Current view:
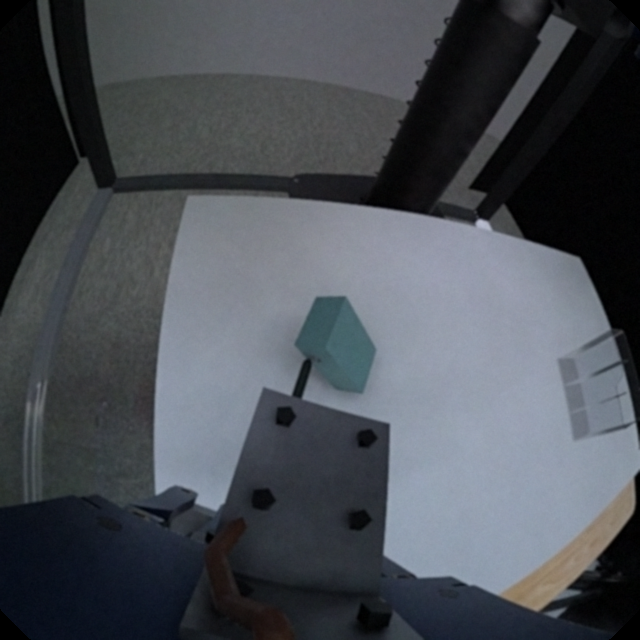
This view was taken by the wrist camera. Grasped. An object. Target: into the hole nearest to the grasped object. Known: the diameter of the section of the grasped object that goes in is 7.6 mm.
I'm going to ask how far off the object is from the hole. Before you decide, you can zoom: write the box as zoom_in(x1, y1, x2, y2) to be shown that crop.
zoom_in(260, 320, 360, 420)
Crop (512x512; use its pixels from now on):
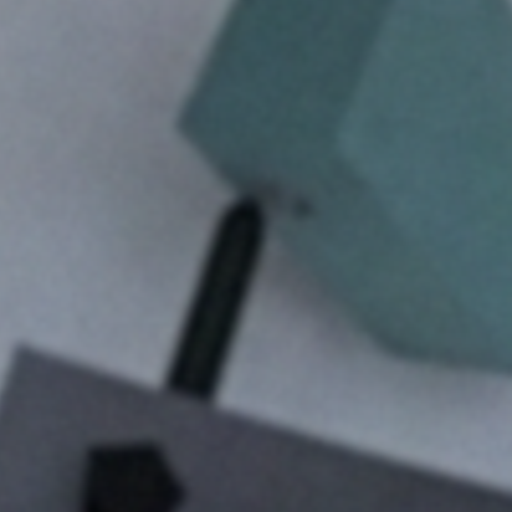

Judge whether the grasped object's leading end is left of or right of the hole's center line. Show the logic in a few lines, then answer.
Leading end at (250, 200), hole at (282, 200)
Gap along the axis ≈ 0.6 mm
Pushed straight in, it lands at (252, 196)
Its miss has a component of 29.5 px left
Scale that way ≈ 7.16 px/mm
Offset = 29.5 / 7.16 = 4.1 mm
=> left

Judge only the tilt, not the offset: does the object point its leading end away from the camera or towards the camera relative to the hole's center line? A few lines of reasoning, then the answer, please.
If it were straight, the object would be seen about 69° from end-on
It's seen about 56° from end-on
Its back end leans 69 - 56 = 13° towards the camera, so its leading end points away from the camera
=> away

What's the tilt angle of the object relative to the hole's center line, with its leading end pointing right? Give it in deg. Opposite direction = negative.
-4

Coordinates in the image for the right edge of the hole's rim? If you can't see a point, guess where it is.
(312, 212)

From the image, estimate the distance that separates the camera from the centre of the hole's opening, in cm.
21.2 cm

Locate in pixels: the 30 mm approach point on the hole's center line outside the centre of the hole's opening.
(202, 394)

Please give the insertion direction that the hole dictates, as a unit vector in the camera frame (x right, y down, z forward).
[0.35, -0.80, 0.49]

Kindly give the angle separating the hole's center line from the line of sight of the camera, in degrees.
68

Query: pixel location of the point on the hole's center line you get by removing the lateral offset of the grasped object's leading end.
(280, 204)

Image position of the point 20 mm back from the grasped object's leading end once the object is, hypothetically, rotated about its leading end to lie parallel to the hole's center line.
(197, 326)
